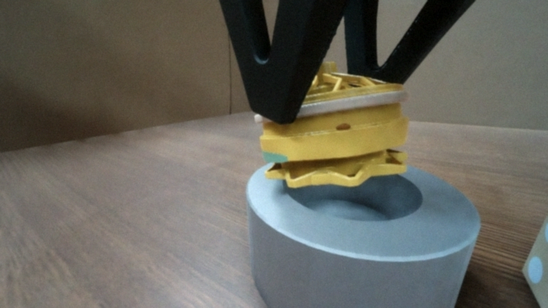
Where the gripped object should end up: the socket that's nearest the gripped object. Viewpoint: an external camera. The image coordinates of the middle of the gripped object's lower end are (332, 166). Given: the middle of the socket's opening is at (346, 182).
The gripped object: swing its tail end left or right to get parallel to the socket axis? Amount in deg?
10 degrees right
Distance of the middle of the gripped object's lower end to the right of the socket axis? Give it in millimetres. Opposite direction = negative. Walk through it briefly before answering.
Lower end at (332, 166), socket at (346, 182)
Gap along the axis ≈ 9.0 mm
Pushed straight in, it lands at (330, 188)
Its miss has a component of 15.3 px left
Scale that way ≈ 2.64 px/mm
Offset = 15.3 / 2.64 = 5.8 mm
Final answer: -5.8
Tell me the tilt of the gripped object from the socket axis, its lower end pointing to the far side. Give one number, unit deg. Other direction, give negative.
-7
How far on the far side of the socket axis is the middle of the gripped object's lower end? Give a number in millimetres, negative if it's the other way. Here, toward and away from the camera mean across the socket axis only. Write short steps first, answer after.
Lower end at (332, 166), socket at (346, 182)
Gap along the axis ≈ 9.0 mm
Pushed straight in, it lands at (330, 188)
Its miss has a component of 7.9 px to the near side
Scale that way ≈ 1.1 px/mm
Offset = 7.9 / 1.1 = 7.2 mm
Final answer: -7.2
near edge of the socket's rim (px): (346, 219)
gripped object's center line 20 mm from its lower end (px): (325, 112)
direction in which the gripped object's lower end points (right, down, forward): [0.15, 0.98, 0.15]
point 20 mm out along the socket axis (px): (350, 134)
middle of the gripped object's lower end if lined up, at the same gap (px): (348, 161)
